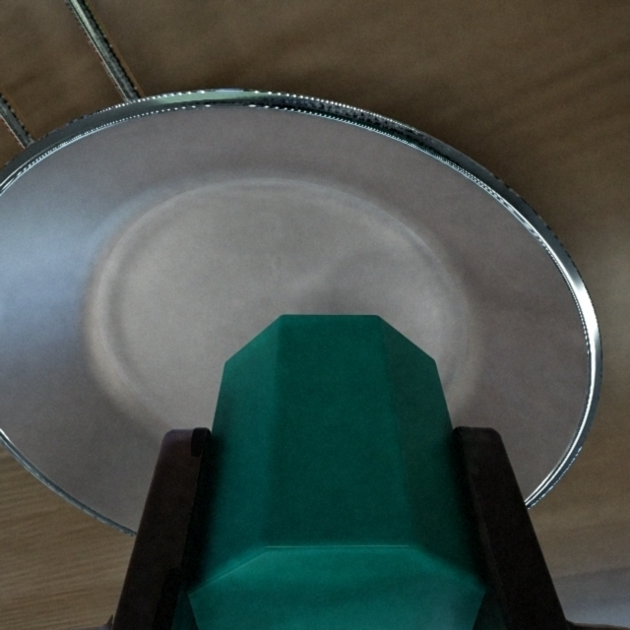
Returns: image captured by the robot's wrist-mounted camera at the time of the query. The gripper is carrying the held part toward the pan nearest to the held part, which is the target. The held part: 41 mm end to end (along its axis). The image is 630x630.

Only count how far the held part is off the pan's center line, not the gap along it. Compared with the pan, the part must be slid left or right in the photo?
Left

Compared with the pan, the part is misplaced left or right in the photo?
Right

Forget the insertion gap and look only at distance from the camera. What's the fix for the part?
Move it away from the camera.

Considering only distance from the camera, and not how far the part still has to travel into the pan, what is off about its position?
It is too close to the camera

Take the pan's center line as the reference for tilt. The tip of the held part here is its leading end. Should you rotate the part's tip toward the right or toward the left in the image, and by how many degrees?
Toward the right, 5°

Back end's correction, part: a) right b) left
b
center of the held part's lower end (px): [329, 388]
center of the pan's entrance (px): [266, 417]
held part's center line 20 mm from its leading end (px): [332, 480]
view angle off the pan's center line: 49°
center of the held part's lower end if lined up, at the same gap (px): [261, 441]
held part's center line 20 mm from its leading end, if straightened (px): [321, 478]
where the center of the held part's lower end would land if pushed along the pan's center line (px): [331, 365]
